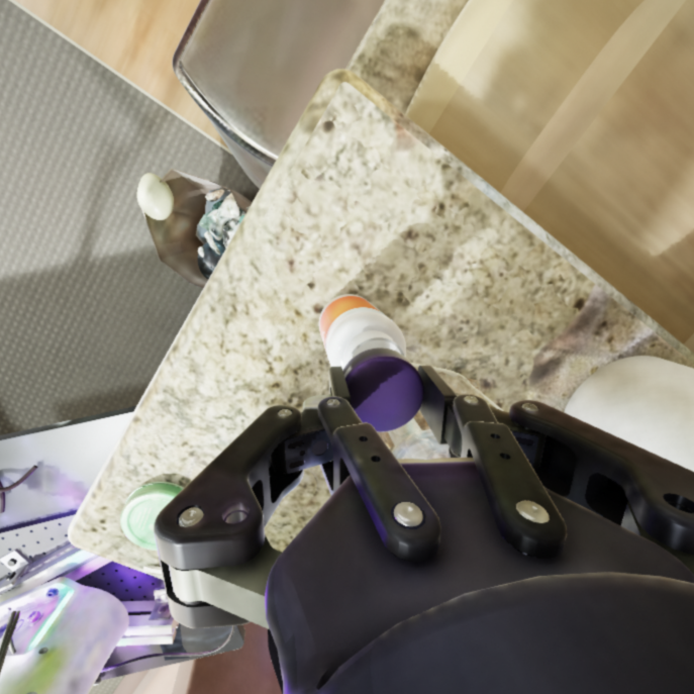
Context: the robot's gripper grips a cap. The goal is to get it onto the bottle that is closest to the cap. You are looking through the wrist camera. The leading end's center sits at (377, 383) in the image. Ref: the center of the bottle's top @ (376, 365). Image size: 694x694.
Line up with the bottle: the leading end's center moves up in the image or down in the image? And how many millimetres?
up, 2.3 mm
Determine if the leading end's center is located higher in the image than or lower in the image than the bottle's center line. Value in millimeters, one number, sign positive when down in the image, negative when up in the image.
2.3
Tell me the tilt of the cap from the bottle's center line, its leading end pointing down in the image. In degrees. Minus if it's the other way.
0
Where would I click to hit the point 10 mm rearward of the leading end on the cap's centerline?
(381, 392)
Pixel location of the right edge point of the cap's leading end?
(414, 382)
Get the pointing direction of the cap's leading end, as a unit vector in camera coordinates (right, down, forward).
[-0.06, -0.28, 0.96]
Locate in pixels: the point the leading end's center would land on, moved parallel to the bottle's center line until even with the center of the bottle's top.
(368, 369)
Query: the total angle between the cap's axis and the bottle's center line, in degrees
1°
